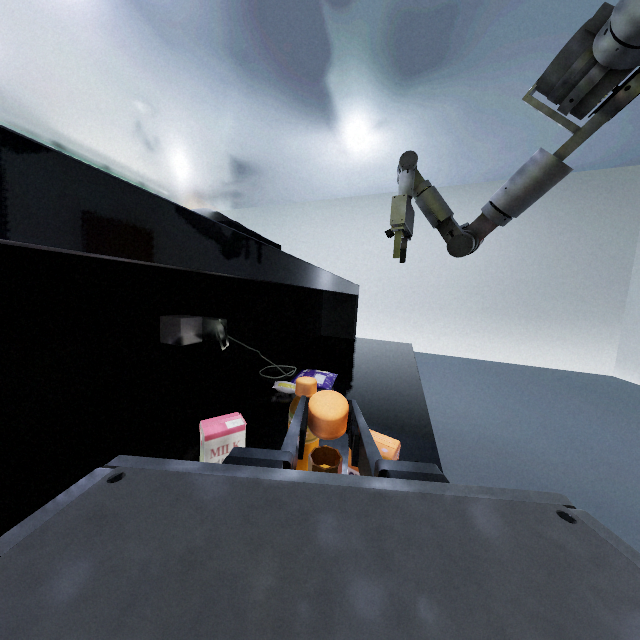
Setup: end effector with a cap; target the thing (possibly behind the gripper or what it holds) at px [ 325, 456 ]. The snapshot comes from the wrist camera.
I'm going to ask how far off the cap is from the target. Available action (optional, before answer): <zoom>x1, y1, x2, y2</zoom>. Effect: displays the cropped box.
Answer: <zoom>270, 370, 380, 480</zoom>
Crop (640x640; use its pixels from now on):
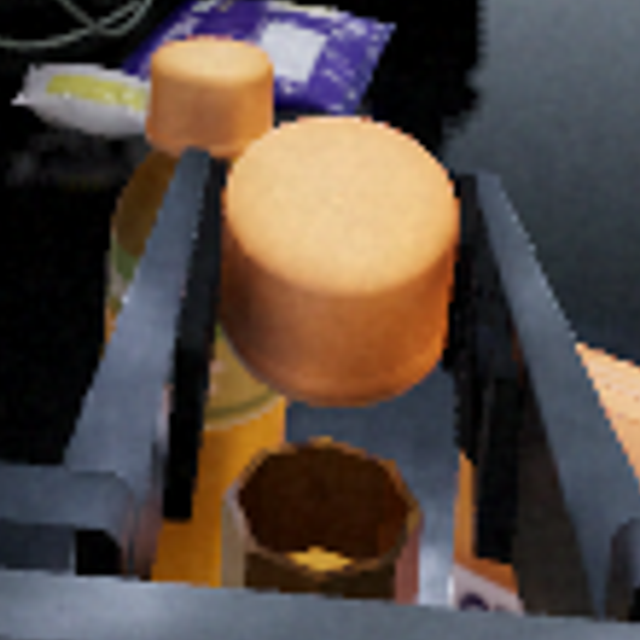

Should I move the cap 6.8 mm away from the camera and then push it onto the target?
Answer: No. That move goes the wrong way. Swing the cap's rear end 19 deg away from the camera, pivoting on its leading end. Shift the cap 6.8 mm toward the camera. Then guide it straight on.
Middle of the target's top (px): (322, 501)
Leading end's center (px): (333, 302)
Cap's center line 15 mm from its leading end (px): (339, 217)
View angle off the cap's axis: 41 deg
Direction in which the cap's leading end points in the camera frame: [-0.04, 0.91, 0.41]
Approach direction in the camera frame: [-0.06, 0.99, 0.09]
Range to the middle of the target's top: 19.5 cm
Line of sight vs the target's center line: 53 deg
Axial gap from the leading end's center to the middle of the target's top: 23.0 mm
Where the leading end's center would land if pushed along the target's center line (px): (323, 465)
